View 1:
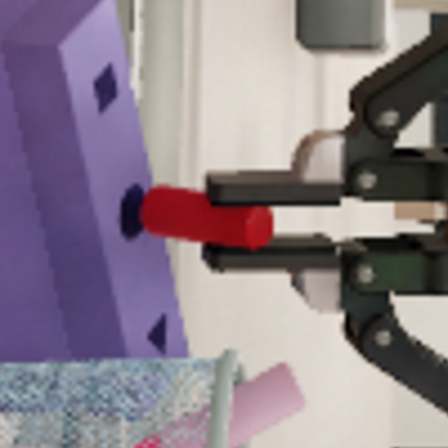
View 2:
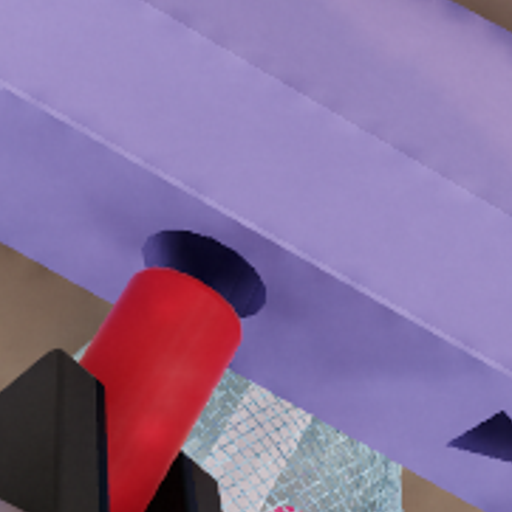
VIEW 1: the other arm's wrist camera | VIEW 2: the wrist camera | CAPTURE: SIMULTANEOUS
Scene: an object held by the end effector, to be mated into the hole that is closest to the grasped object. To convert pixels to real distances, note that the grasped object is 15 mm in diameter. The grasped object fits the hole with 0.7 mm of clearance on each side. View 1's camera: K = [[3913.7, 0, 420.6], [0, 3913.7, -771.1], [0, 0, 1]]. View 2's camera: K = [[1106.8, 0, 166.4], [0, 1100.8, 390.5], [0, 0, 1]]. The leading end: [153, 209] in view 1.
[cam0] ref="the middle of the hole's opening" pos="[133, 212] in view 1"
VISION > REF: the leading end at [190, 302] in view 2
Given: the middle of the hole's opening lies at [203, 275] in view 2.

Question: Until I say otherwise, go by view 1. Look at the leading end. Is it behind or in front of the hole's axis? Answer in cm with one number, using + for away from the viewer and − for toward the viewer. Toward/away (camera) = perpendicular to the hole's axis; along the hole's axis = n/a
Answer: +0.19

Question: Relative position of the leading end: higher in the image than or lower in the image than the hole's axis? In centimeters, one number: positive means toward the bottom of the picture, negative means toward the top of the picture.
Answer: -0.15

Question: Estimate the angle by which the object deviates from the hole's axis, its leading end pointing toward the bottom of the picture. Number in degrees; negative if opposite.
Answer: -1.2

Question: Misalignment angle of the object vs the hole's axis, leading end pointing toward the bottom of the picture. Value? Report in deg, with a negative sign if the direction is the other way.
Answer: -1.2

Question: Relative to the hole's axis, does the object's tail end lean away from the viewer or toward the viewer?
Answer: toward
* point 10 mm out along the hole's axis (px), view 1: [162, 215]
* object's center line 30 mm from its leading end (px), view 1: [235, 221]
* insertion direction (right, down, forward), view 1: [-0.90, 0.00, 0.44]
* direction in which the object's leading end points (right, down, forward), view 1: [-0.84, 0.01, 0.54]
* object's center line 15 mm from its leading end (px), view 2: [129, 404]
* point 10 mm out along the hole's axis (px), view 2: [170, 339]
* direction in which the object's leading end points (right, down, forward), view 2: [0.47, -0.81, 0.35]
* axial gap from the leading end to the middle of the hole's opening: 0.56 cm
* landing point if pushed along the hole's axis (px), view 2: [209, 266]
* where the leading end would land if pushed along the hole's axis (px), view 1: [136, 207]

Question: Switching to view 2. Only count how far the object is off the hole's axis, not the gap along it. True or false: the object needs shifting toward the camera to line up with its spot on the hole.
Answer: False

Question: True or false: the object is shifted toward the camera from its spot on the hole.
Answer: True
